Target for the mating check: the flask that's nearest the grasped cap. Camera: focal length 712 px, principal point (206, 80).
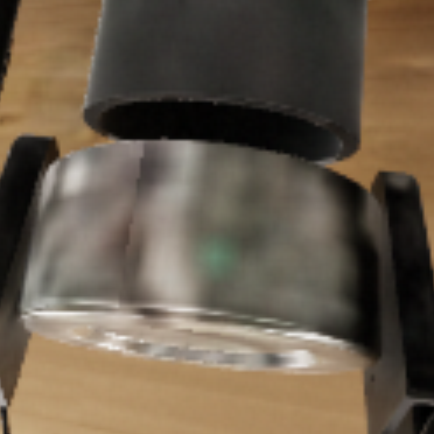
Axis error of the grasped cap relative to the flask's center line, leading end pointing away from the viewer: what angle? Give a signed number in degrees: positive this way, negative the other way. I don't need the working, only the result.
9
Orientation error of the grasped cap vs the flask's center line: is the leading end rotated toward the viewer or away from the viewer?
away
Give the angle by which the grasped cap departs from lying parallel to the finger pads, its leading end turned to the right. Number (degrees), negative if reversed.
0
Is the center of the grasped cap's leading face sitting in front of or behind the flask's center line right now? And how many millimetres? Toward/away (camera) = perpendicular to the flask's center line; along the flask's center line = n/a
Can't tell exactly from this view: probably between 4.0 mm in front and 7.0 mm behind. A closer look or another angle would help.
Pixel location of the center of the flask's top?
(219, 137)
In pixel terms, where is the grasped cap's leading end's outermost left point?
(47, 184)
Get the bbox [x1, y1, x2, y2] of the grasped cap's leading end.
[45, 137, 380, 247]
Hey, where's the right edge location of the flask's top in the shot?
(358, 154)
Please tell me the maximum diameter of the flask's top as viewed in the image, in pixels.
281
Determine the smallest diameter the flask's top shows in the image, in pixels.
69
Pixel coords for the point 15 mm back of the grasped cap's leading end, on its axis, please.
(201, 293)
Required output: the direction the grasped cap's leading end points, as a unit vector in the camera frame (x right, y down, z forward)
[0.10, -0.89, 0.45]
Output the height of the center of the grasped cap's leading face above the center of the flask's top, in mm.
11.4
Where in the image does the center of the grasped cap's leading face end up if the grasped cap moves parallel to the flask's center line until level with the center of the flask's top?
(218, 137)
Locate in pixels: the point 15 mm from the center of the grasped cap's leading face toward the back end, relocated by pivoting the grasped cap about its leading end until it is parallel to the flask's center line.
(200, 294)
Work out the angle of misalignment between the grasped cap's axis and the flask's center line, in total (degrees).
9
